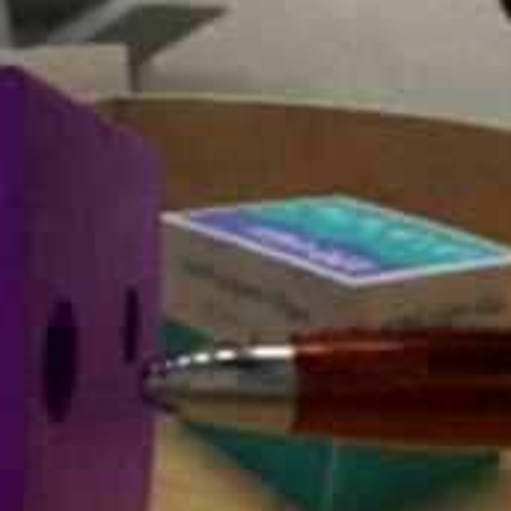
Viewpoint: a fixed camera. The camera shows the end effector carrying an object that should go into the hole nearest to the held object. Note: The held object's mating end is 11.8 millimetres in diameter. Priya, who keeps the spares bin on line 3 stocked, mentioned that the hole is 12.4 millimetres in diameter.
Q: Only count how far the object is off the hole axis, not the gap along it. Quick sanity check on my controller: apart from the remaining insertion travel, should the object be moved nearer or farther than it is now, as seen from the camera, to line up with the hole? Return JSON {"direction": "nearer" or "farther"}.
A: {"direction": "nearer"}
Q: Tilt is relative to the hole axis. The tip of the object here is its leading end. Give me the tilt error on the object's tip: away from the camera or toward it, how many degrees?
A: Toward the camera, 13°
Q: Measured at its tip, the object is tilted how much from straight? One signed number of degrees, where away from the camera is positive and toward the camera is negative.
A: -13°
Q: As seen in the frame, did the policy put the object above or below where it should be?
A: Below
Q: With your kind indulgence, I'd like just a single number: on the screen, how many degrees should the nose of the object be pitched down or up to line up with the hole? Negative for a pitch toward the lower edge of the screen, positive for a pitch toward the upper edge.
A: +6°
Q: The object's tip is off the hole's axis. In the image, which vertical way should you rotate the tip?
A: Up
